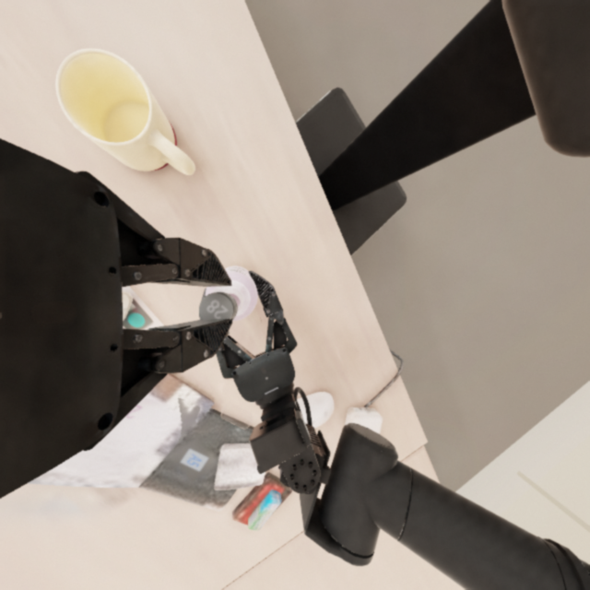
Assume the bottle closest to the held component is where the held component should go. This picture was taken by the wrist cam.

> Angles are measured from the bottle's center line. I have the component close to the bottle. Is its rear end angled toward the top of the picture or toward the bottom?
Top
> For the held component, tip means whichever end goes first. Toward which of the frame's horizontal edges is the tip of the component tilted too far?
Toward the bottom edge
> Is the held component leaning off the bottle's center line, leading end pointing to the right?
Yes
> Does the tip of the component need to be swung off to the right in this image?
No.
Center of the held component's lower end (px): [221, 308]
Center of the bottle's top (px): [230, 303]
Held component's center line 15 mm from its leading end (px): [216, 309]
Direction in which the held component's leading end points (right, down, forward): [-0.10, 0.02, 0.99]
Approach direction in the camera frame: [-0.23, -0.18, 0.96]
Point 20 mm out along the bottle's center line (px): [228, 308]
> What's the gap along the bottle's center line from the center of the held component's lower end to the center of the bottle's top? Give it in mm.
Hard to tell from nearly end-on: probably 14 to 39 mm. A side view would help.
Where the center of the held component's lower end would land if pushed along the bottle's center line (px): [223, 303]
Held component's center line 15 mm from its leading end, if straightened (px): [219, 312]
